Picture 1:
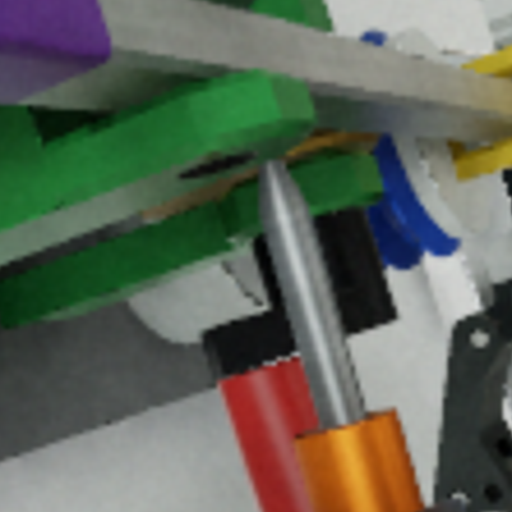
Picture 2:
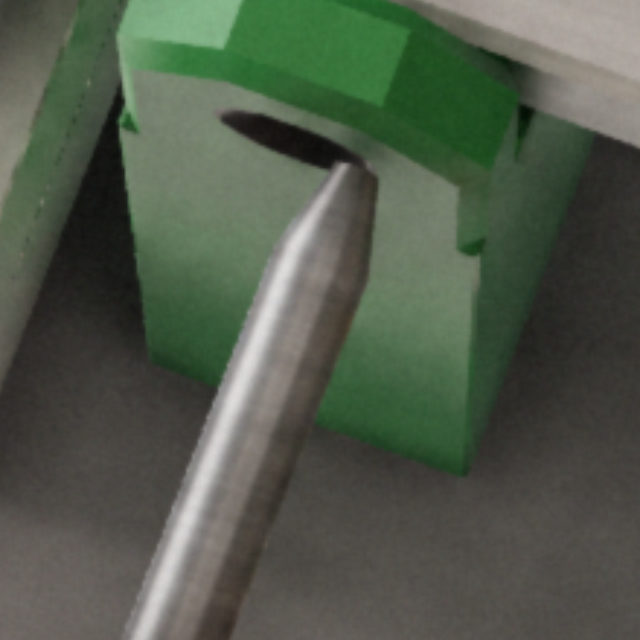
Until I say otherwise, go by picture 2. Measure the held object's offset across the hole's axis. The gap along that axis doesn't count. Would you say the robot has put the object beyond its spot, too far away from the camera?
No
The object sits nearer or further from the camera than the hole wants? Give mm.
Nearer, 4.9 mm.
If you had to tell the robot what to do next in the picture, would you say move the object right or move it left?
I'd say move it left.
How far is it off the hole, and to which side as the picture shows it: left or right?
4.1 mm to the right
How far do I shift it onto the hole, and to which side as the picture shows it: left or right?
4.1 mm to the left
